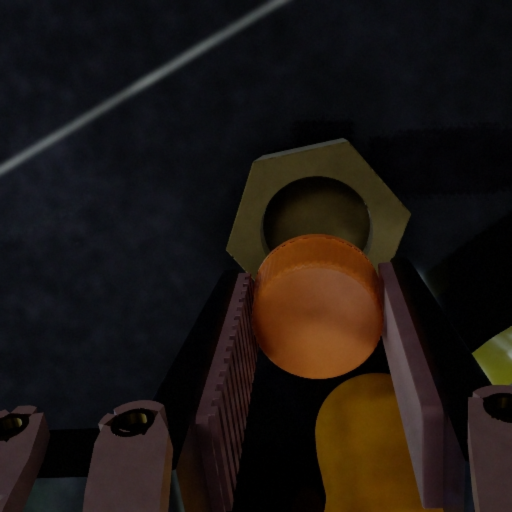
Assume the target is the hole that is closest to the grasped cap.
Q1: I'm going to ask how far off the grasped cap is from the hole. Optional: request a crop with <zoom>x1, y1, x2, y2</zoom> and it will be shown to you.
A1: <zoom>170, 50, 470, 350</zoom>
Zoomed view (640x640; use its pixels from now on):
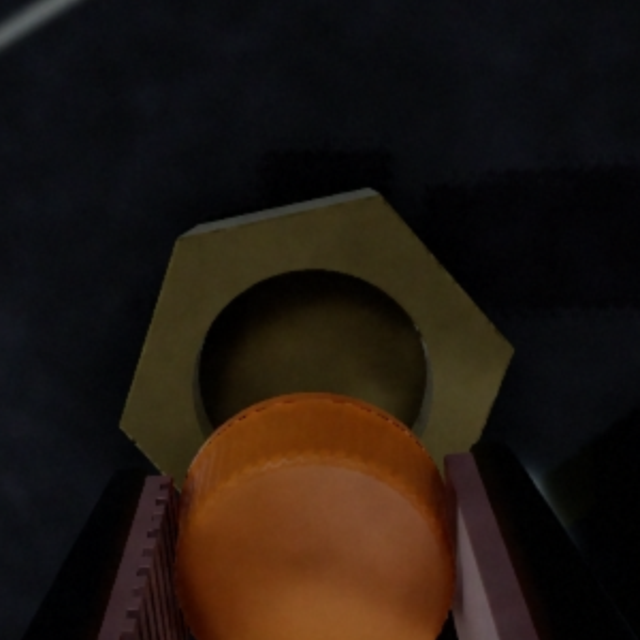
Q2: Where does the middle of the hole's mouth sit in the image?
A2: (311,389)
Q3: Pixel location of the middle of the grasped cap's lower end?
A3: (312,519)
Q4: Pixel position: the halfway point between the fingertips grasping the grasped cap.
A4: (313,542)
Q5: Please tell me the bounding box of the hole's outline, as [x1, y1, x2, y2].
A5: [192, 269, 433, 504]
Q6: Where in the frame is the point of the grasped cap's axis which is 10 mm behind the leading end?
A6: (312,555)
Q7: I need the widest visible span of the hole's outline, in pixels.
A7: 241
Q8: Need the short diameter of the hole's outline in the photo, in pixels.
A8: 234
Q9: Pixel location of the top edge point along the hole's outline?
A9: (314,269)
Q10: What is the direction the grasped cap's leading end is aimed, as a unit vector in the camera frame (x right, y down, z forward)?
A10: [0.10, -0.34, 0.94]
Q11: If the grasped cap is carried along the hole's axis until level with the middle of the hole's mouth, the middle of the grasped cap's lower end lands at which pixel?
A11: (312,449)
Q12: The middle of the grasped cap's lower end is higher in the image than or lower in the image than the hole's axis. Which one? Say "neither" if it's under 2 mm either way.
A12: Lower
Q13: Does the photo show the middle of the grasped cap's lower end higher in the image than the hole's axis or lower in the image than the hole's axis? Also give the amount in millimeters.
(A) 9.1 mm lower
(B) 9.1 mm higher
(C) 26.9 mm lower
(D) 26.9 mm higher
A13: A
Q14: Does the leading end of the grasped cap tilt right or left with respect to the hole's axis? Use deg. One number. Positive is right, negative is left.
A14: -1
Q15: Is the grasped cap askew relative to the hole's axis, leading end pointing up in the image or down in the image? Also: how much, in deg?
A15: 6° up
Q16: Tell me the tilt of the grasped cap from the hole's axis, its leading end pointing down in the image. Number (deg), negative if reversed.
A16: -6
